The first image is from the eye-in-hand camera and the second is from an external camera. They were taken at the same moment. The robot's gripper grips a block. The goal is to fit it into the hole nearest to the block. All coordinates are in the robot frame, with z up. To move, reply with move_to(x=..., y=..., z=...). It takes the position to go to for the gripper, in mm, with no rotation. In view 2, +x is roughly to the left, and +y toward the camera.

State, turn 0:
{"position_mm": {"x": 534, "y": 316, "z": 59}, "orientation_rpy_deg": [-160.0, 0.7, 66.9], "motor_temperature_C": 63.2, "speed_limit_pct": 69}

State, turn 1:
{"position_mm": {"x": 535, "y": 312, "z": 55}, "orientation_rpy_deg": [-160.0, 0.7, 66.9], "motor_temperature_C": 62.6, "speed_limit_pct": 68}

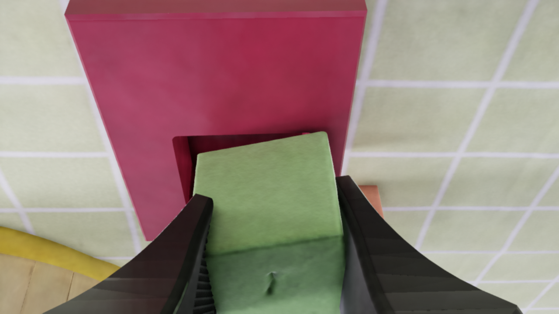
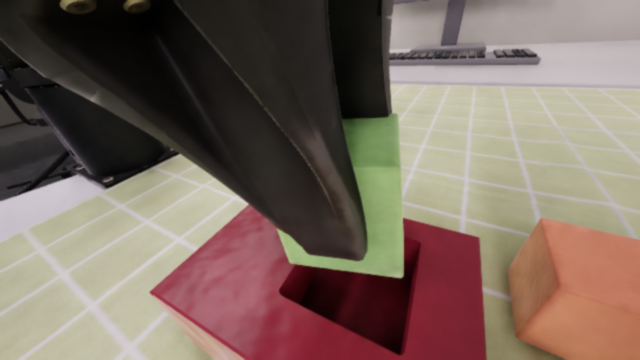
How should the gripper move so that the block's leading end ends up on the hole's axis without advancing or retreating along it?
move_to(x=534, y=322, z=55)
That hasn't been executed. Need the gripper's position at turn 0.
{"x": 534, "y": 316, "z": 59}
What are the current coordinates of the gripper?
{"x": 535, "y": 312, "z": 55}
